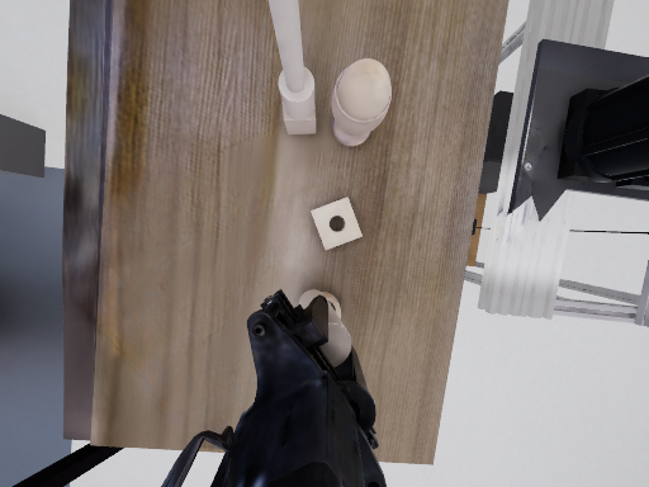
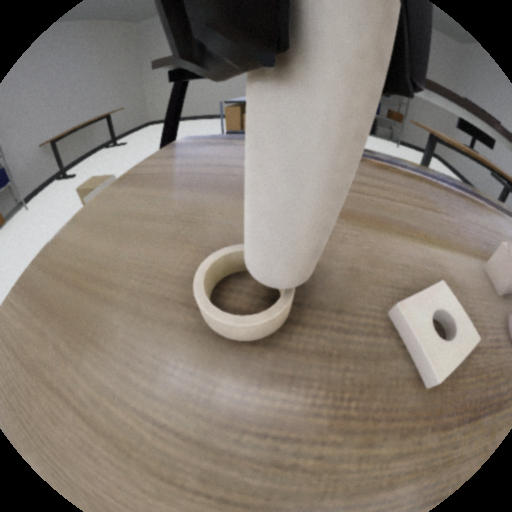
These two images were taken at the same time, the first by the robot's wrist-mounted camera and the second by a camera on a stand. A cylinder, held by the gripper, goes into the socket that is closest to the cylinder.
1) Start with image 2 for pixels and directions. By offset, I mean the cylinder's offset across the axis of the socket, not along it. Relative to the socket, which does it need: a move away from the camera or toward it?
toward
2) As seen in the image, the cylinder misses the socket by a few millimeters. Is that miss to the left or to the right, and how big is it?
To the right, 14.2 mm
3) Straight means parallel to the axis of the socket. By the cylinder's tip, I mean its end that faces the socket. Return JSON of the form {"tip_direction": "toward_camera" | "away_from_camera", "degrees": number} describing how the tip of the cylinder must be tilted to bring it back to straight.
{"tip_direction": "toward_camera", "degrees": 7}
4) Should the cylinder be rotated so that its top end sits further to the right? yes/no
no
